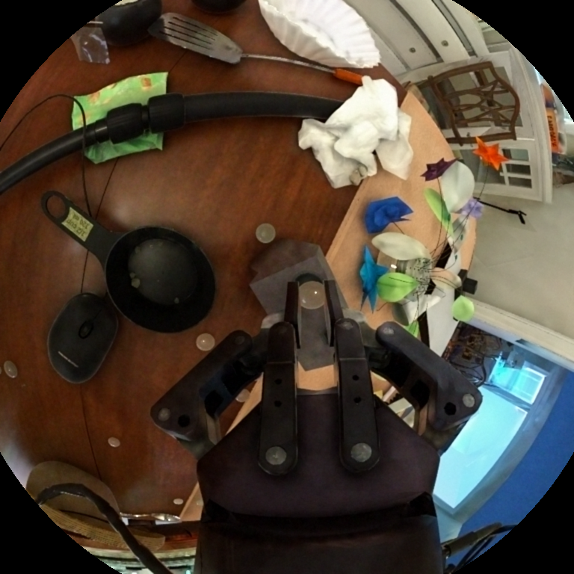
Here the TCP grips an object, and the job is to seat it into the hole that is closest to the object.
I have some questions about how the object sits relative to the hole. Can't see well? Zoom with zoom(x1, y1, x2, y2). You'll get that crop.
zoom(270, 220, 370, 320)
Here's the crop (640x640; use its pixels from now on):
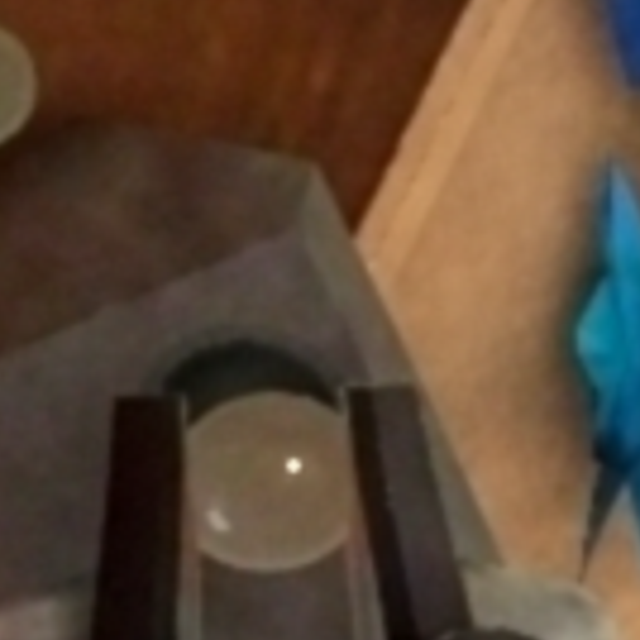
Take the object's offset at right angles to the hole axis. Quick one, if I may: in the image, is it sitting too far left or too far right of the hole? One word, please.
right
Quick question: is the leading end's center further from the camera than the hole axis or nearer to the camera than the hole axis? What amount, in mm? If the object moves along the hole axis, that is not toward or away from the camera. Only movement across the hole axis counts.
7.3 mm nearer
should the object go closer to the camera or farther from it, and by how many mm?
farther from the camera, 7.3 mm
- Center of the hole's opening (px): [244, 426]
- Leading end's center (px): [268, 459]
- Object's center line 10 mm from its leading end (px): [271, 521]
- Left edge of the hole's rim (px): [152, 402]
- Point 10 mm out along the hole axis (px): [233, 466]
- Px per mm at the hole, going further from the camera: 7.8
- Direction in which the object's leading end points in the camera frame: [0.06, -0.57, 0.82]
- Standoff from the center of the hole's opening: 20.1 mm
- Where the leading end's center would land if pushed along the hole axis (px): [287, 377]
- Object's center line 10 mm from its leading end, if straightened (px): [256, 508]
